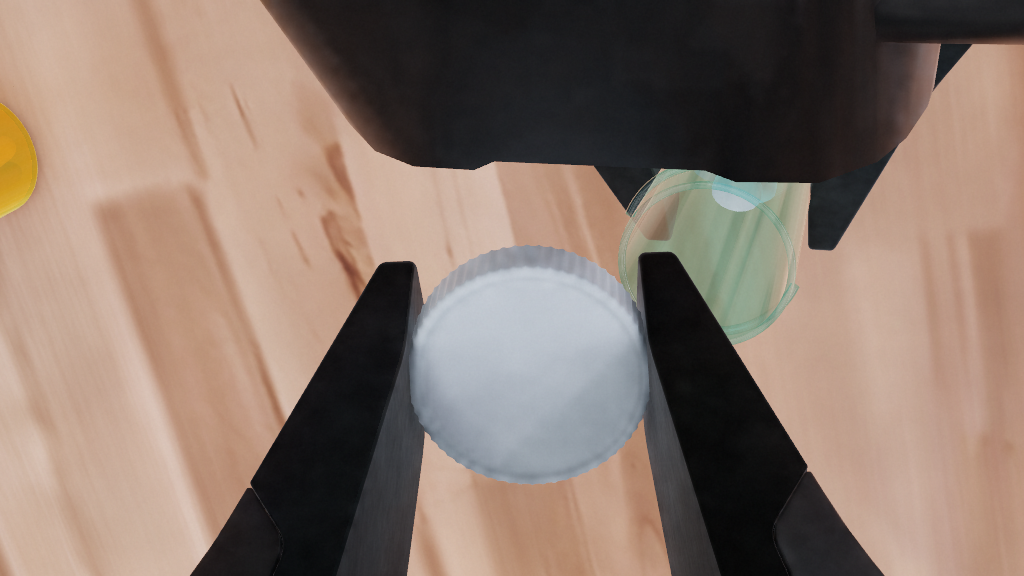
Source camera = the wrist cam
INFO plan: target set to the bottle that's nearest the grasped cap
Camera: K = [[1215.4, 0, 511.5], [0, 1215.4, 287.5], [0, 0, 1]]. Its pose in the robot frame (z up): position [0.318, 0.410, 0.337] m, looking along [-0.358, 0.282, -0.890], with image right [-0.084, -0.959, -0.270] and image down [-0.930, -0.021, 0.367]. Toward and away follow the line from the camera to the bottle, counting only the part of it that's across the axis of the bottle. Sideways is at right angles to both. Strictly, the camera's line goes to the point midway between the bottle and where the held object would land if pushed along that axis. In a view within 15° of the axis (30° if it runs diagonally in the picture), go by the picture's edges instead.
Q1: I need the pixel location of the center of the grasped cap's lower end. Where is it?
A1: (530, 353)
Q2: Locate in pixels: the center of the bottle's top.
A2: (704, 267)
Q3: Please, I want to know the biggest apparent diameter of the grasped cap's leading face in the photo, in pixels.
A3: 237
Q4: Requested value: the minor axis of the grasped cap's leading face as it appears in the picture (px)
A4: 211
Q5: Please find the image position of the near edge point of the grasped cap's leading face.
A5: (575, 251)
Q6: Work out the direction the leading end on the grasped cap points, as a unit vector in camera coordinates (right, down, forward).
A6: [0.04, -0.40, 0.92]
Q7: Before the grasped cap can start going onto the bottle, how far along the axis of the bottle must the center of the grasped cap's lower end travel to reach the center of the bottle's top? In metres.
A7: 0.028 m
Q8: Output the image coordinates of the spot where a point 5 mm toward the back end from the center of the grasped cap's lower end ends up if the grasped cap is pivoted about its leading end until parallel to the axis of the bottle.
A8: (518, 373)
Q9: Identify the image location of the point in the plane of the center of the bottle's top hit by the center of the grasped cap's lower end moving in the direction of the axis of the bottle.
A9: (585, 265)
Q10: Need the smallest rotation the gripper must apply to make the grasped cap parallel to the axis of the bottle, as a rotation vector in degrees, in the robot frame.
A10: [-14, 2, 0]
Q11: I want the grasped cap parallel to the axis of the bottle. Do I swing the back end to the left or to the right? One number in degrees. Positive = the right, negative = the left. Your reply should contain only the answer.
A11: -13
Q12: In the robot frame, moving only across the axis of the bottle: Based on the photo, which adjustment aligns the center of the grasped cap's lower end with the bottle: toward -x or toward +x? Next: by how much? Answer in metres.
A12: 0.000 m
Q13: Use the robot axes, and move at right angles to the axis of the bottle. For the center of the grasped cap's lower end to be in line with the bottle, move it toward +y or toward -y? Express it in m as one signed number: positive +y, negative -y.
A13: -0.016
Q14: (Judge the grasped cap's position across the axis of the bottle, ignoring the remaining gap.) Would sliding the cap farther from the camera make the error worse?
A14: Yes
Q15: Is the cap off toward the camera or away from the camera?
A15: away from the camera
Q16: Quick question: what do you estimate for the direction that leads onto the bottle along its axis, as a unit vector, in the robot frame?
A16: [0.00, 0.00, -1.00]
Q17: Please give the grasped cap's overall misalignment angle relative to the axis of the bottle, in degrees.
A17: 14
